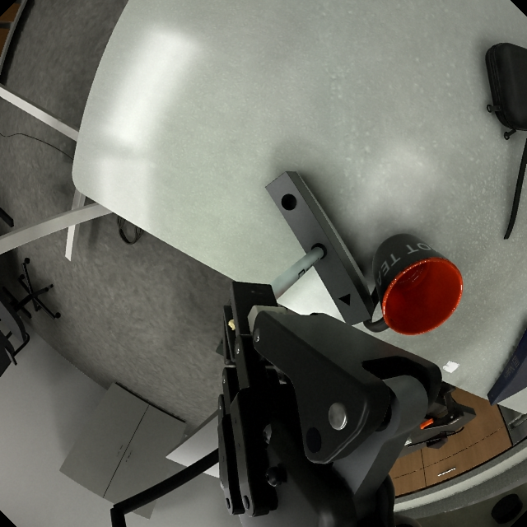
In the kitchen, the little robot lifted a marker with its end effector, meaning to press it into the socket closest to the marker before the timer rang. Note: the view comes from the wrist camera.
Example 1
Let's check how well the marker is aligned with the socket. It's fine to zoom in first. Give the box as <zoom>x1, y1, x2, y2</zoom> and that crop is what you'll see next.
<zoom>260, 220, 360, 320</zoom>
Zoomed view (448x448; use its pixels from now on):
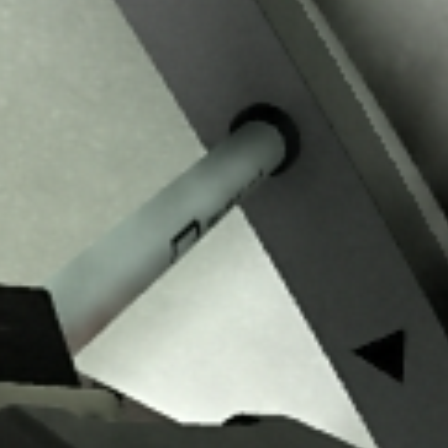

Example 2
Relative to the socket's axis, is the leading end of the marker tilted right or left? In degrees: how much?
3 deg right

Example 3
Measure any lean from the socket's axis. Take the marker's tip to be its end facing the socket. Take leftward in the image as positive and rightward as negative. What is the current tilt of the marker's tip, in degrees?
-3°

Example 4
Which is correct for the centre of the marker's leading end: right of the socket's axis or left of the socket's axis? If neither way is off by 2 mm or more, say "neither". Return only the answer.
neither
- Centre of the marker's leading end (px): (260, 144)
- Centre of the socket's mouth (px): (264, 140)
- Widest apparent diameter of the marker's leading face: 53 px
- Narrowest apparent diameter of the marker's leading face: 48 px
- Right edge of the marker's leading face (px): (286, 149)
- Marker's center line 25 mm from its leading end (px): (217, 183)
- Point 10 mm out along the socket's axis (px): (250, 153)
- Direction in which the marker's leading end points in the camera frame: [0.51, -0.32, 0.80]
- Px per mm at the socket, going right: 4.7
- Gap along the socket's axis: 4.5 mm
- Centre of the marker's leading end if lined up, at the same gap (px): (258, 146)
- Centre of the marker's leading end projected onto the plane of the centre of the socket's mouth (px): (266, 139)
